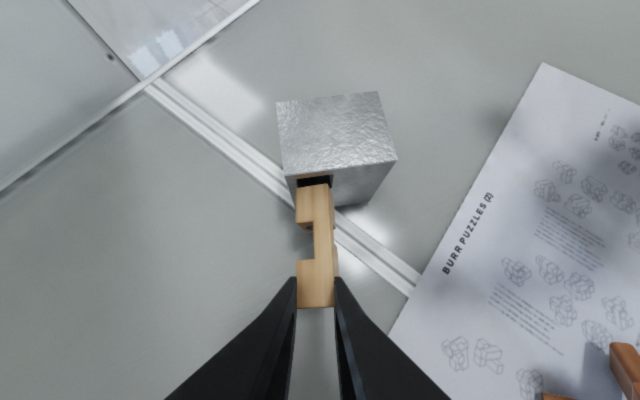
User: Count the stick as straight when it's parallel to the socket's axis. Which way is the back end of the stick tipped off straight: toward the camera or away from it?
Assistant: The back end is tipped toward the camera.

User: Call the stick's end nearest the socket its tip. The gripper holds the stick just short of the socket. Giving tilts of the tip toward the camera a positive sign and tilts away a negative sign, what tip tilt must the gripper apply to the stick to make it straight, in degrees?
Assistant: +7°

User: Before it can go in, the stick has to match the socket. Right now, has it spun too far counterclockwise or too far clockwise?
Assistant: counterclockwise

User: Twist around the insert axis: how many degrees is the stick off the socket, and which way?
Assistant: 13°, counterclockwise

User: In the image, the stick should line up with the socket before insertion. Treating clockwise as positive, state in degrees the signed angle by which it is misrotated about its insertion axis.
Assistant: -13°

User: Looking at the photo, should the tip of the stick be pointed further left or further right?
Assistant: It should be pointed further left.

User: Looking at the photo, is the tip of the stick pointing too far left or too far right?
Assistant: It's pointing too far right.

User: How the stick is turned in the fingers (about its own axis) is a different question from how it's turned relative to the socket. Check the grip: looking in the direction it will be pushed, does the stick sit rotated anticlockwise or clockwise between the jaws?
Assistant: It sits rotated anticlockwise between the jaws.

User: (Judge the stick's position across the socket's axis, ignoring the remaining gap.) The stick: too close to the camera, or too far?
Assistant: Too far

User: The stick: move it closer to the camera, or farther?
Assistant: Closer

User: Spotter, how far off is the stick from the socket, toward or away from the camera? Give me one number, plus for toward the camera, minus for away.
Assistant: -5 mm
